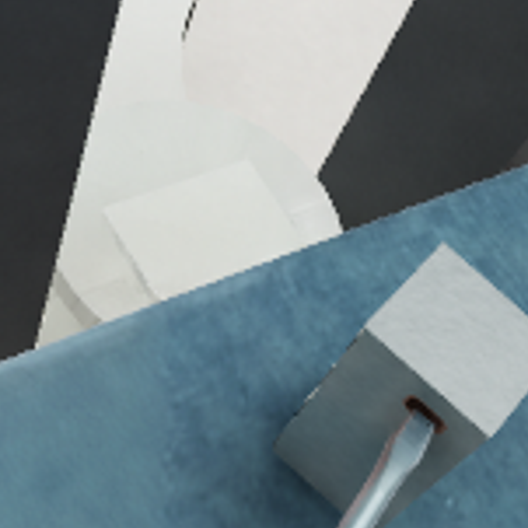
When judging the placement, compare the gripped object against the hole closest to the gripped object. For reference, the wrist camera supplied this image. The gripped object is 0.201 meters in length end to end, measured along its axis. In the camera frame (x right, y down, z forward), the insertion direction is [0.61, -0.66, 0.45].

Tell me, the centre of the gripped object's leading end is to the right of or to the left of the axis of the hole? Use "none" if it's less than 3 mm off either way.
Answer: none
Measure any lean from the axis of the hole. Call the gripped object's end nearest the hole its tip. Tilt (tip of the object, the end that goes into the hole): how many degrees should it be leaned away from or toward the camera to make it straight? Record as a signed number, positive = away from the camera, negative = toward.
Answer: -8°
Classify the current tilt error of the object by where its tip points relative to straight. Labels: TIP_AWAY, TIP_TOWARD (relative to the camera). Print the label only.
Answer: TIP_AWAY
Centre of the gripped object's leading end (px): [424, 418]
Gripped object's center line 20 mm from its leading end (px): [387, 477]
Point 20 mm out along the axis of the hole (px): [374, 473]
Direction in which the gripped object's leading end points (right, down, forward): [0.48, -0.66, 0.57]
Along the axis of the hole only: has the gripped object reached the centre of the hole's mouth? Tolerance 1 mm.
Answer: Yes
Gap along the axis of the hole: 0.7 mm
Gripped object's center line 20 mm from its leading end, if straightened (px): [374, 477]
